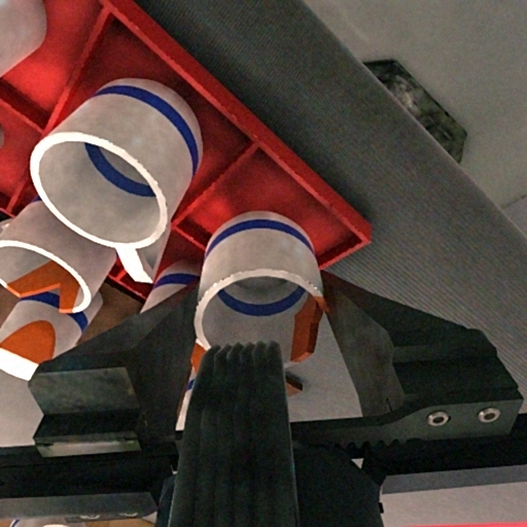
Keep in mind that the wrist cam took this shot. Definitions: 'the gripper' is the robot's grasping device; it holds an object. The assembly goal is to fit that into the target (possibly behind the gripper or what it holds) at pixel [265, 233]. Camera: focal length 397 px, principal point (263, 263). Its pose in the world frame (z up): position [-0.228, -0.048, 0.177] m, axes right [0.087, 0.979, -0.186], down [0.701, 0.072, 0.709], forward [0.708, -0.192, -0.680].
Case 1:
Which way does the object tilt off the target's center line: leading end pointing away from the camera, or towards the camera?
away
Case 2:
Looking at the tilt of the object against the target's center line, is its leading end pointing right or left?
left
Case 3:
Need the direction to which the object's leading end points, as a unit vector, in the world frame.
[0.20, -0.23, -0.95]
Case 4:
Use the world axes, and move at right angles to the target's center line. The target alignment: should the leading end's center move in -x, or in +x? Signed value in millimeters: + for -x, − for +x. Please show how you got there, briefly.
Move right ≈ 0.6 mm, along [0.28, 0.96, 0.00]
Move away from the camera ≈ -0.6 mm, along [0.96, -0.28, 0.00]
x: 0.6 × 0.28 + -0.6 × 0.96 = -0.4 mm
=> 0.4
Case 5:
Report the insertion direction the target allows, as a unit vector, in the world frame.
[0.00, 0.00, -1.00]
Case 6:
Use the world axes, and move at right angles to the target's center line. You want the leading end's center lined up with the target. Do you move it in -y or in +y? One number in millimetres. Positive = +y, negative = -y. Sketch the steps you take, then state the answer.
Move right ≈ 0.6 mm, along [0.28, 0.96, 0.00]
Move away from the camera ≈ -0.6 mm, along [0.96, -0.28, 0.00]
y: 0.6 × 0.96 + -0.6 × -0.28 = 0.7 mm
=> 0.7
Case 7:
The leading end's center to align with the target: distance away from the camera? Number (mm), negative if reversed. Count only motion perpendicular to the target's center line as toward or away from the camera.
-0.6
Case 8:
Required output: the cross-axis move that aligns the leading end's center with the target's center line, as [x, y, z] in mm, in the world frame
[-0.4, 0.7, 0.0]
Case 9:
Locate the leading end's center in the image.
(259, 251)
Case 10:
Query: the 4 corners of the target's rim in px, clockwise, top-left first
(175, 226), (259, 146), (363, 241), (270, 295)
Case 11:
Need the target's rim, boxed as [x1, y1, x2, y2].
[175, 146, 363, 295]
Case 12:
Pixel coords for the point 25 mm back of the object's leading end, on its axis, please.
(260, 278)
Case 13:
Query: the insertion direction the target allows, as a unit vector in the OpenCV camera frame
[0.19, -0.71, 0.68]
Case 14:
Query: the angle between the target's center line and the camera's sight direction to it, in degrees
43
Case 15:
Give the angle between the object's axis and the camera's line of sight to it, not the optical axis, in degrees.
32
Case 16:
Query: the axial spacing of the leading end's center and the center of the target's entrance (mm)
14.4
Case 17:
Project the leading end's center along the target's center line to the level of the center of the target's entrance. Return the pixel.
(264, 233)
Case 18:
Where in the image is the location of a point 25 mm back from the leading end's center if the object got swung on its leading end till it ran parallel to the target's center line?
(249, 286)
